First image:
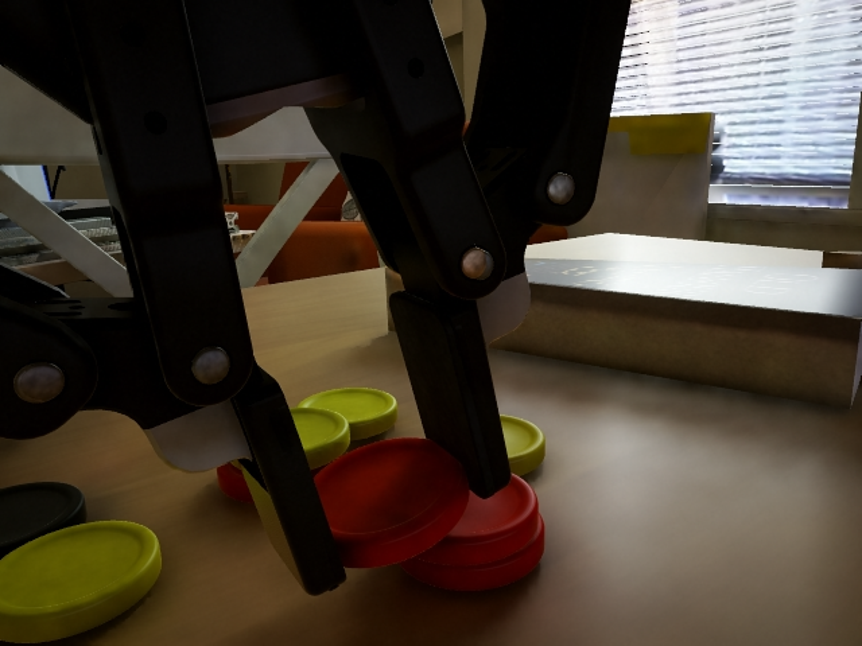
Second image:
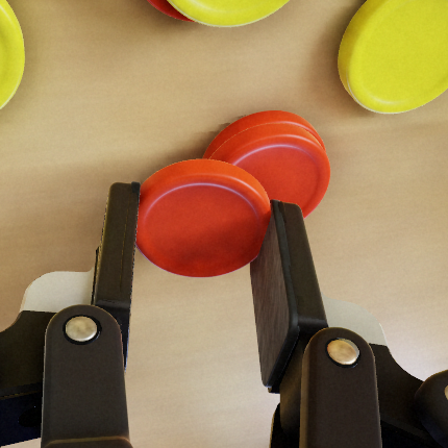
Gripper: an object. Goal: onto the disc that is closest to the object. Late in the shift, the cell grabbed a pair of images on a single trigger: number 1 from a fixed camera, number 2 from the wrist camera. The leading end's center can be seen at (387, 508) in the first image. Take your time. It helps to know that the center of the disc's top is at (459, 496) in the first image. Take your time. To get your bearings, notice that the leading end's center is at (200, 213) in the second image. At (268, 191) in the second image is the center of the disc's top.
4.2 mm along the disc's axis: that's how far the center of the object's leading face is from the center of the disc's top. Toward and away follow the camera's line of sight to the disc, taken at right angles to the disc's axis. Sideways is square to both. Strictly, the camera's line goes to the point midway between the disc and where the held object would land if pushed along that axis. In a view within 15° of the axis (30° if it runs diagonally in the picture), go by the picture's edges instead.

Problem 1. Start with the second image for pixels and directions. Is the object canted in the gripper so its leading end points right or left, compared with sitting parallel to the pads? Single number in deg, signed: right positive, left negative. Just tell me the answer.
0
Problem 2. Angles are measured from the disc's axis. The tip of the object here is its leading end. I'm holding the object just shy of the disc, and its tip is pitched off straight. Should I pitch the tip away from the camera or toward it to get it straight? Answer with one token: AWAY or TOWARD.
TOWARD
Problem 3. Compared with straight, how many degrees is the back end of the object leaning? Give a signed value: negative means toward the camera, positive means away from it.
-5°
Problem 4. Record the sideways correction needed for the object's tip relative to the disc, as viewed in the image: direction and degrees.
Left, 12°
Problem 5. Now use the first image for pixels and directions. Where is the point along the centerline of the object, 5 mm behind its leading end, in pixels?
(380, 486)
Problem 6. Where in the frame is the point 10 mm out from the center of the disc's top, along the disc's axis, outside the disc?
(458, 451)
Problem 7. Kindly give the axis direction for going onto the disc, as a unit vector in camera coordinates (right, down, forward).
[0.04, 0.97, 0.25]
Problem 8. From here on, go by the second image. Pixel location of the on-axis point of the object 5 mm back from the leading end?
(201, 228)
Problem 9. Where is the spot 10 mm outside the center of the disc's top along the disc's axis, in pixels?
(282, 218)
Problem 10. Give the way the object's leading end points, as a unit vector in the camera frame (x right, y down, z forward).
[0.01, -0.66, 0.75]
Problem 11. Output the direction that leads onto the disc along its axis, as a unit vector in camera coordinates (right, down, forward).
[-0.21, -0.65, 0.73]
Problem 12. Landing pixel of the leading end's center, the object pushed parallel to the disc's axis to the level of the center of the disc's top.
(196, 202)
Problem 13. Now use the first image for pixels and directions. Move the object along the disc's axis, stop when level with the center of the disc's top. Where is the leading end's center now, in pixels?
(388, 528)
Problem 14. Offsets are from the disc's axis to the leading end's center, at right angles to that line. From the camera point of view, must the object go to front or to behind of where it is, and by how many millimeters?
To behind, 10.5 mm
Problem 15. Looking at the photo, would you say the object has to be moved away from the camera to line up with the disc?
Yes
